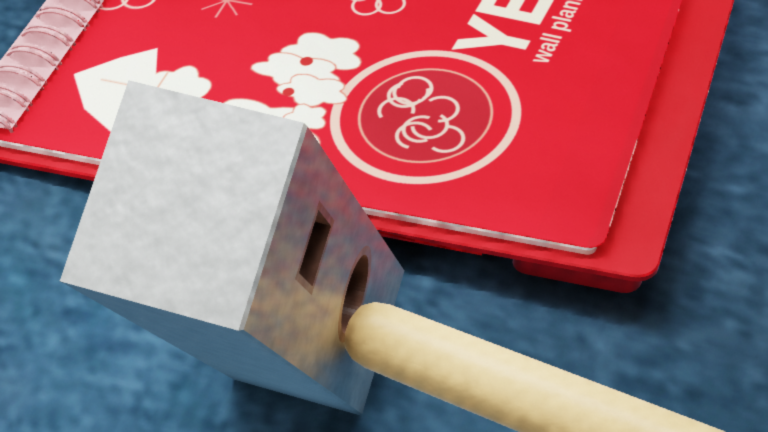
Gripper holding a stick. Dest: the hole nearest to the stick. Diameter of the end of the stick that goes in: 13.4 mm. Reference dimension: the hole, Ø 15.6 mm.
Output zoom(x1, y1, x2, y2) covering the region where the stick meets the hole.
zoom(290, 132, 590, 432)
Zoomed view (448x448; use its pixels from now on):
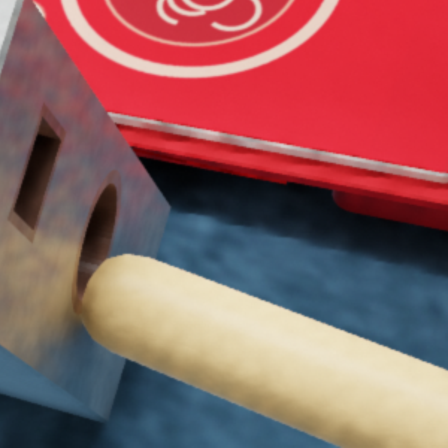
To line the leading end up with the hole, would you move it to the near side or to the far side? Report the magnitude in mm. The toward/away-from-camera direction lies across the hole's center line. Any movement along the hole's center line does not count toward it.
2.5 mm to the near side
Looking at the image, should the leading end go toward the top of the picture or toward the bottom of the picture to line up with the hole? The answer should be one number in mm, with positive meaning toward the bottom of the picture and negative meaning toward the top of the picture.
-6.1
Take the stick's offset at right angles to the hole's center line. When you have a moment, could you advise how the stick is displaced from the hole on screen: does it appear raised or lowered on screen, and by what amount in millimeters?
Lowered, 6.1 mm
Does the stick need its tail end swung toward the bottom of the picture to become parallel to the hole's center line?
No
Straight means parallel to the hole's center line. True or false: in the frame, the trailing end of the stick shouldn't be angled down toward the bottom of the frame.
True
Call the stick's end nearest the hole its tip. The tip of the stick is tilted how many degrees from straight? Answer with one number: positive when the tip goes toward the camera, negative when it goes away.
-4°
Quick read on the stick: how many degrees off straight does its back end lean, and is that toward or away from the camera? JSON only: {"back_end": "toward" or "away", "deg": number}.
{"back_end": "toward", "deg": 4}
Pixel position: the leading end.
[89, 288]
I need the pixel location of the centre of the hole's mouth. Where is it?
[97, 241]
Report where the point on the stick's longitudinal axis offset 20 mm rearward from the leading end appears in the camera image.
[229, 344]
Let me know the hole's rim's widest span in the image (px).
121
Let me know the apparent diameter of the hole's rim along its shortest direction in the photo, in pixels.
27
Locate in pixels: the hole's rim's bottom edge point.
[81, 300]
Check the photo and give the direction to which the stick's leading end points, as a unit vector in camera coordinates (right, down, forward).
[-0.90, -0.33, 0.29]
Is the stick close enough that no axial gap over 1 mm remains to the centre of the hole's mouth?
Yes
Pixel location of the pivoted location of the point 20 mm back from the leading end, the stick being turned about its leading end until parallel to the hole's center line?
[236, 328]
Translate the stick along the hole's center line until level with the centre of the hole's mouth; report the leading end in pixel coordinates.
[89, 288]
